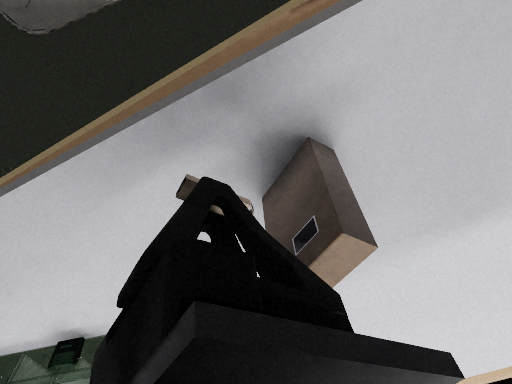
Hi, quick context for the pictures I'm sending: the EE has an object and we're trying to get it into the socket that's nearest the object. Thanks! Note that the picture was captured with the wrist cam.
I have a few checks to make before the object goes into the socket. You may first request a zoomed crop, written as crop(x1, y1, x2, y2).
crop(150, 130, 360, 340)
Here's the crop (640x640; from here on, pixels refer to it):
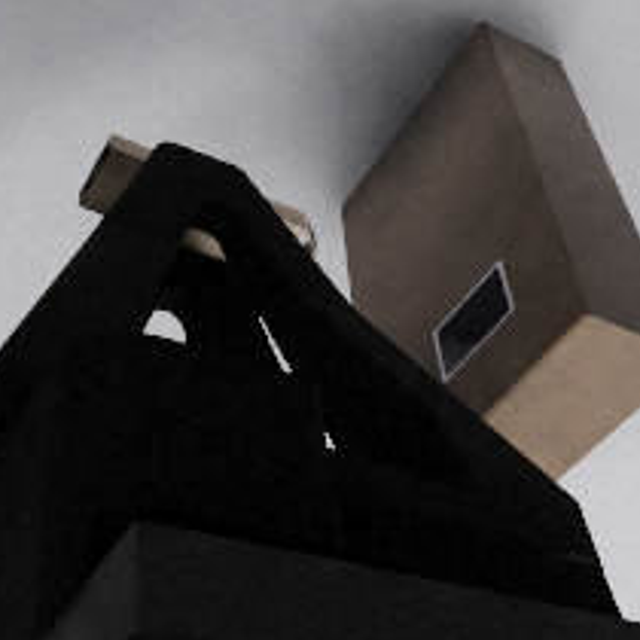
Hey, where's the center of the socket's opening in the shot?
[471, 321]
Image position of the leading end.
[309, 255]
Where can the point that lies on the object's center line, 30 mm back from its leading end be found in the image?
[140, 187]
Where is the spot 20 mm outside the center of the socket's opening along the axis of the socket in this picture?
[368, 281]
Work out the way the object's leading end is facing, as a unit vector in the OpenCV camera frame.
[0.85, 0.37, 0.37]
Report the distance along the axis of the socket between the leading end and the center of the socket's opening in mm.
27 mm
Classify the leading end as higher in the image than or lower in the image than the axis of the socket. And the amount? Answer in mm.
0 mm
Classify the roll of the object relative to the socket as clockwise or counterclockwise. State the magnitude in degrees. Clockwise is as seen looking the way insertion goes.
Counterclockwise, 6°
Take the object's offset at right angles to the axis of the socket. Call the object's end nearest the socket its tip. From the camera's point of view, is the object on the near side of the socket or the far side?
The far side.
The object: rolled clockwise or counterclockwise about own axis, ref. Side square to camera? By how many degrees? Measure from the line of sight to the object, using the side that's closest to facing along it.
Clockwise, 32°
